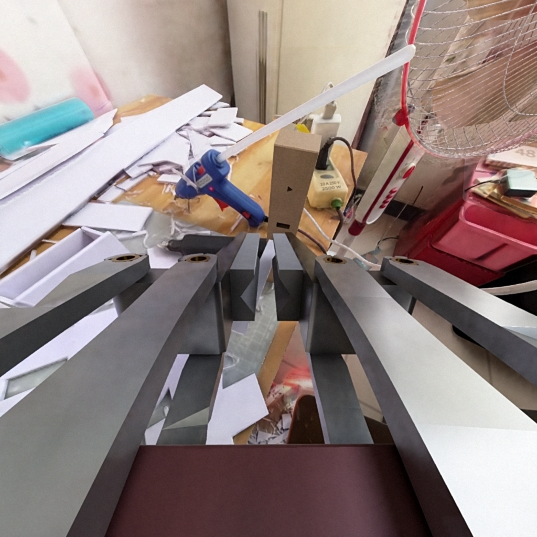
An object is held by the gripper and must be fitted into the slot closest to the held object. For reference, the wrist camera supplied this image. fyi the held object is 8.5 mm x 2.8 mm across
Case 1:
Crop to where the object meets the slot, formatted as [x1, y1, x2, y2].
[210, 200, 310, 300]
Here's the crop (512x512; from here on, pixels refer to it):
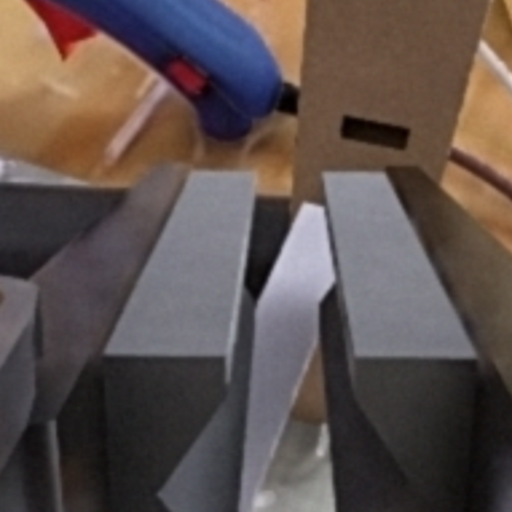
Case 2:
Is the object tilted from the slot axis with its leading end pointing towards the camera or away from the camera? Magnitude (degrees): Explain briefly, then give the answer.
If it were straight, the object would be seen about 51° from end-on
It's seen about 48° from end-on
Its rear end leans 51 - 48 = 3° towards the camera, so its leading end points away from the camera
So: 3° away
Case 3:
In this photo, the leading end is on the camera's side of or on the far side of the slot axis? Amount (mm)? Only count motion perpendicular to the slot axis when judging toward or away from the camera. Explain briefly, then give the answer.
Leading end at (332, 216), slot at (373, 133)
Gap along the axis ≈ 20.6 mm
Pushed straight in, it lands at (360, 109)
Its miss has a component of 19.2 px towards the camera
Scale that way ≈ 4.84 px/mm
Offset = 19.2 / 4.84 = 4.0 mm
So: 4.0 mm to the camera's side
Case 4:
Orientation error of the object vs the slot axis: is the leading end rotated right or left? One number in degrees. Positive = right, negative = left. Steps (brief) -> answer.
Leading end at (332, 216)
30 mm back along its center line: (259, 389)
If it were straight, that would be at (282, 404)
The difference has a component of 25.3 px left
At about 8.33 px/mm, that's 25.3 / 8.33 = 3.0 mm
Its rear end leans asin(3.0 / 30) = 6° that way, so its leading end points right
So: +6
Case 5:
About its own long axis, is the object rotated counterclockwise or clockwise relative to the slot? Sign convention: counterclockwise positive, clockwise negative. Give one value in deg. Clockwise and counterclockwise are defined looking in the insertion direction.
+2
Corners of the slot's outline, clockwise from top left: (340, 114), (410, 128), (405, 151), (337, 137)
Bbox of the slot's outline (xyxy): [337, 114, 410, 151]
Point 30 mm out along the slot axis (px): (333, 292)
